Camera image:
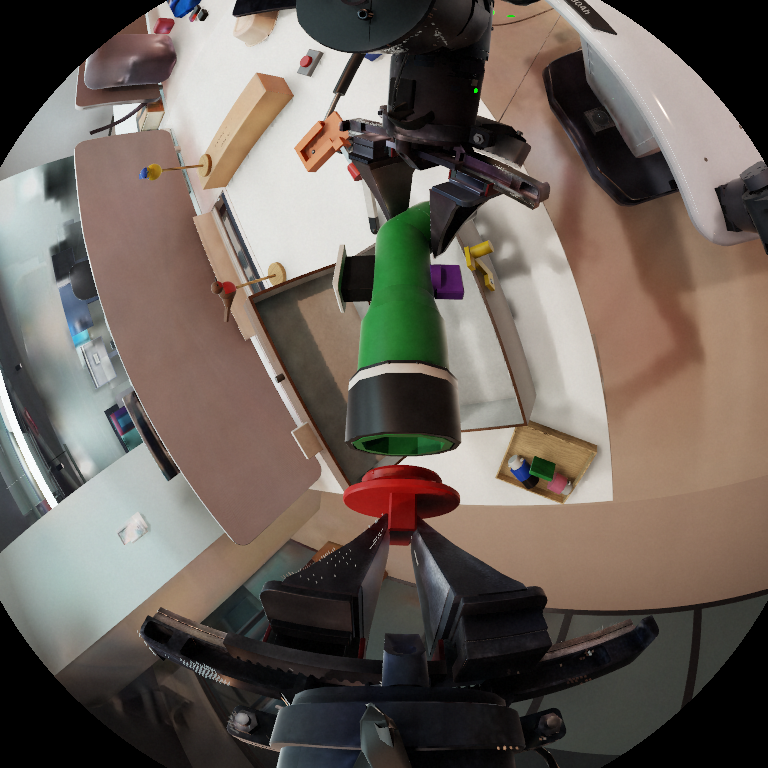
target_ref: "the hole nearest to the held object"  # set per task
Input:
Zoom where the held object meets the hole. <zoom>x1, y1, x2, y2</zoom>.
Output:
<zoom>340, 400, 500, 560</zoom>
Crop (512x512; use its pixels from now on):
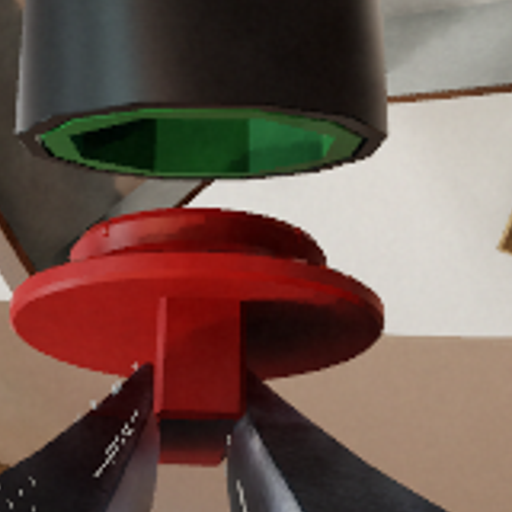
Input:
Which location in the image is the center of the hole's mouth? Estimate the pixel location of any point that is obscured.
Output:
(201, 149)
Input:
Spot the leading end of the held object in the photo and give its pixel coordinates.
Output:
(198, 257)
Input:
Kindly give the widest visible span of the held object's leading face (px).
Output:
253
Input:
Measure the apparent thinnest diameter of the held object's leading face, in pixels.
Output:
93
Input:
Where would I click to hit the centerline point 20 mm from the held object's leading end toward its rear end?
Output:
(195, 376)
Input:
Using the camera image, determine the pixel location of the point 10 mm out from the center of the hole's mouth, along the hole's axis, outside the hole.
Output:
(200, 208)
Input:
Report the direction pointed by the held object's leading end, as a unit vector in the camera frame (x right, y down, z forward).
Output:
[0.05, -0.77, 0.64]
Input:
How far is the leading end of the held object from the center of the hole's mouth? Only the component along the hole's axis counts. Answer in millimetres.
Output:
18 mm
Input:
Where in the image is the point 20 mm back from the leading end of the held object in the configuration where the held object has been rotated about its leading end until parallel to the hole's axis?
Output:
(196, 380)
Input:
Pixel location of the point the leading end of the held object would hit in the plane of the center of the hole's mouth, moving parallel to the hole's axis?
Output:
(200, 147)
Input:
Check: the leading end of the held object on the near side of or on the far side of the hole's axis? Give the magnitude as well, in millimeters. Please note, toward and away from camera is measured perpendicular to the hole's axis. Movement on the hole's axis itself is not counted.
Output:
Unclear from this view: probably between 10 mm to the near side and 1 mm to the far side. A closer look or another angle would help.
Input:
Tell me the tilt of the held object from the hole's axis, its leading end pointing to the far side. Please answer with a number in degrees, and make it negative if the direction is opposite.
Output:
+15.9
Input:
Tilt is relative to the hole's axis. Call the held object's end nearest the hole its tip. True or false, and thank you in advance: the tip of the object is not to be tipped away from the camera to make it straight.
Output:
True
